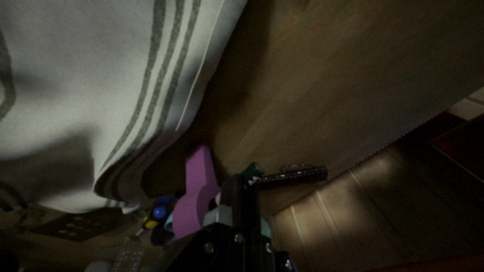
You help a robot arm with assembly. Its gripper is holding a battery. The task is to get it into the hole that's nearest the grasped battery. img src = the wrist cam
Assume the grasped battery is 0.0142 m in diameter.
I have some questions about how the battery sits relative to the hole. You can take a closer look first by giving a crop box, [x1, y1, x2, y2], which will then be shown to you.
[180, 170, 280, 270]
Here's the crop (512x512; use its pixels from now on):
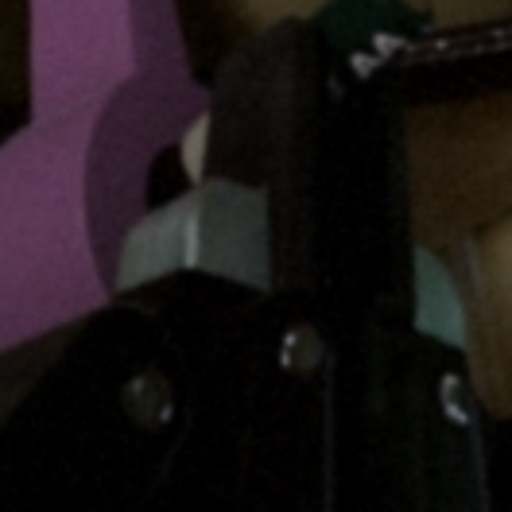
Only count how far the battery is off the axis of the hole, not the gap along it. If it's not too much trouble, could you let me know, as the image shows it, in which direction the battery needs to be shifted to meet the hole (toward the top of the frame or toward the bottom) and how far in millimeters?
Toward the bottom of the frame, 3.6 mm
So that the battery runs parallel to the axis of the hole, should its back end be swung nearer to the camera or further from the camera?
Further
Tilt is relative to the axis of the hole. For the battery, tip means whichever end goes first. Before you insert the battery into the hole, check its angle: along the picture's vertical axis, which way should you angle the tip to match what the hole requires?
Up
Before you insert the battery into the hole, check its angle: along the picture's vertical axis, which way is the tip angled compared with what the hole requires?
Down
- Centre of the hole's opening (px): [185, 200]
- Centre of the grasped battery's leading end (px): [208, 167]
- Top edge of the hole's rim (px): [170, 143]
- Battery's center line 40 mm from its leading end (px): [361, 29]
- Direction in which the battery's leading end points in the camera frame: [-0.66, 0.69, 0.29]
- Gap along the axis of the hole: 5.6 mm
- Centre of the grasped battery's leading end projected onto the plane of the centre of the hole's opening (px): [184, 177]
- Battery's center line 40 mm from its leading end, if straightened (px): [400, 87]
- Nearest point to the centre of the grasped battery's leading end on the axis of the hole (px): [209, 191]
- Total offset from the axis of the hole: 3.8 mm
